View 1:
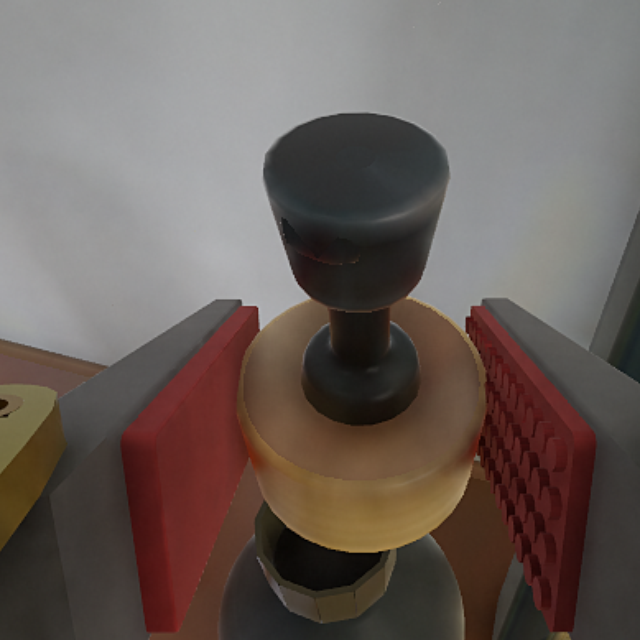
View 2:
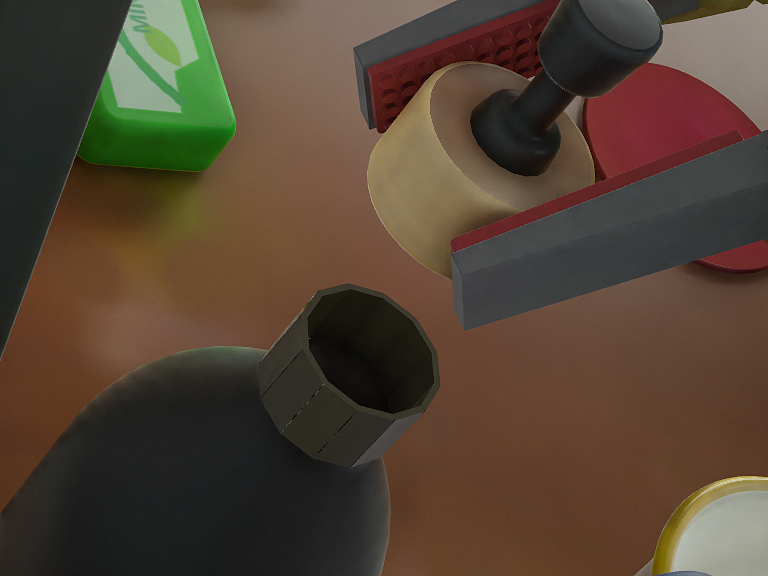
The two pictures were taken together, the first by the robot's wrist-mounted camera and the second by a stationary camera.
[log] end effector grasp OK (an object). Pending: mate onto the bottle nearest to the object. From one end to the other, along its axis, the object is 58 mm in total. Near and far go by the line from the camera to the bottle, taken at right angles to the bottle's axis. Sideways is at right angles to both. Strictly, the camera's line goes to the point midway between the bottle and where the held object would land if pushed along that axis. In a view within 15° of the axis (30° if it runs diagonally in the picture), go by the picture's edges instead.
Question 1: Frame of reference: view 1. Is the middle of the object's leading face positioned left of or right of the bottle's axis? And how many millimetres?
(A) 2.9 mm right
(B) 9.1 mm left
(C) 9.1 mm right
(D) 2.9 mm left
C

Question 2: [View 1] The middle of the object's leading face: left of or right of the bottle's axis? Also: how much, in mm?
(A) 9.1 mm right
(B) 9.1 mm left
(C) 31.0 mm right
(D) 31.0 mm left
A

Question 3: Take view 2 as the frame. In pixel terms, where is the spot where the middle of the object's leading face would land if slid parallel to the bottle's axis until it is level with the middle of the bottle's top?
(361, 310)

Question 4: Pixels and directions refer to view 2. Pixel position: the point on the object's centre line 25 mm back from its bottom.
(519, 128)

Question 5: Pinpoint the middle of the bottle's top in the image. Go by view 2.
(371, 351)

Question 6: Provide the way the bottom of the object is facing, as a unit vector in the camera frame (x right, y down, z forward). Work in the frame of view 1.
[0.01, 0.61, 0.79]

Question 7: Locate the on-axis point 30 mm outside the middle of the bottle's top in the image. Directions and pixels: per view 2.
(448, 265)

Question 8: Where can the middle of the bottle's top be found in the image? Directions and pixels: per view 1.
(324, 525)

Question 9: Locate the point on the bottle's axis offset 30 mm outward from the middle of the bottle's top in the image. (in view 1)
(312, 458)

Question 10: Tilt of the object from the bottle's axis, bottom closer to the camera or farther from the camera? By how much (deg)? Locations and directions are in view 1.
0 degrees

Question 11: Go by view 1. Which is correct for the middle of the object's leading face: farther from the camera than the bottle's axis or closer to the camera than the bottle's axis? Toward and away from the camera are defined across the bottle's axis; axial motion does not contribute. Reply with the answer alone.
Closer

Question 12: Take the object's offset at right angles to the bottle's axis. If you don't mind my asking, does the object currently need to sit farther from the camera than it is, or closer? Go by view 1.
farther

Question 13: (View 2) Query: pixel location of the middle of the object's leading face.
(451, 209)

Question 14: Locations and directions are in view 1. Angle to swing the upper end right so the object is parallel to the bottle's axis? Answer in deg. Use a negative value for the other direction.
-1

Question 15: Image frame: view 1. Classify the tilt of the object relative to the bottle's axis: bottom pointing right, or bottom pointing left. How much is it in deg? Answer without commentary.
1 degree left

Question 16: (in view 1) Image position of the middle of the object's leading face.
(362, 452)

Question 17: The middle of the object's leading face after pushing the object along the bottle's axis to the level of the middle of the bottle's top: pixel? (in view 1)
(367, 533)

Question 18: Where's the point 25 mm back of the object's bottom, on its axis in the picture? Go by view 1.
(360, 362)
